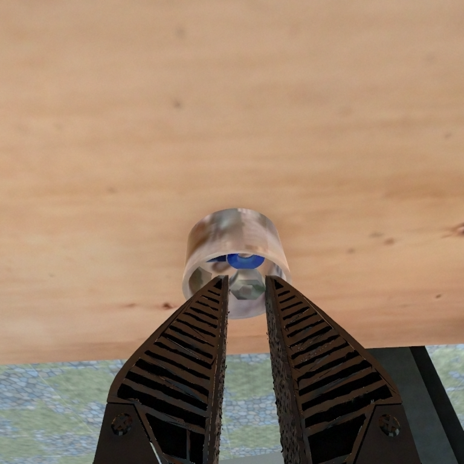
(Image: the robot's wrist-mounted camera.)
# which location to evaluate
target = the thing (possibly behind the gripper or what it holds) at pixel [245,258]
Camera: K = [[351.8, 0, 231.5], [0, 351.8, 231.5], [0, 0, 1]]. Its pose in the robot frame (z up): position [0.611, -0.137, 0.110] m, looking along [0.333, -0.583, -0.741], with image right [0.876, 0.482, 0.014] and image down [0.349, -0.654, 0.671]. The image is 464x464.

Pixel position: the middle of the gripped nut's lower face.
(246, 279)
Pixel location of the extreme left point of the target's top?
(227, 259)
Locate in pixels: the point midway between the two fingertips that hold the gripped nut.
(246, 281)
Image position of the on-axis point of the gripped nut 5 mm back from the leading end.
(247, 290)
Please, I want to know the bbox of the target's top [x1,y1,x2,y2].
[227, 244, 264, 270]
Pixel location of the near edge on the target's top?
(245, 244)
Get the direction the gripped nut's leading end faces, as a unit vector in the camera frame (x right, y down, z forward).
[0.00, -0.66, 0.75]
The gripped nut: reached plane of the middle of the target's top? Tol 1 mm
no
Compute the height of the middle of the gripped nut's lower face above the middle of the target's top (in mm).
19.1 mm
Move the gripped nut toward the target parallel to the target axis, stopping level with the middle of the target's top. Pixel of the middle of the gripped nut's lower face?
(244, 242)
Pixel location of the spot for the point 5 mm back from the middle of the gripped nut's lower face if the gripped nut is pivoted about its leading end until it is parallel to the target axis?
(247, 290)
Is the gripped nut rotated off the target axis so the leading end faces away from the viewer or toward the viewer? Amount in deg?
away, 0.6°
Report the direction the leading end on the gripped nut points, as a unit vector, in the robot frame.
[0.02, 0.00, -1.00]
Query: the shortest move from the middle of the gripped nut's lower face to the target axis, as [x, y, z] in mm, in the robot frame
[4.9, -7.5, 0.0]
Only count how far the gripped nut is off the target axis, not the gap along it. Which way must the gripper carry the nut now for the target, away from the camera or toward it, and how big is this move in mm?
Away from the camera, 9.0 mm.
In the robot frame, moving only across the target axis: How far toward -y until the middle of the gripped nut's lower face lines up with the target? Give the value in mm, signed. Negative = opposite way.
+7.5
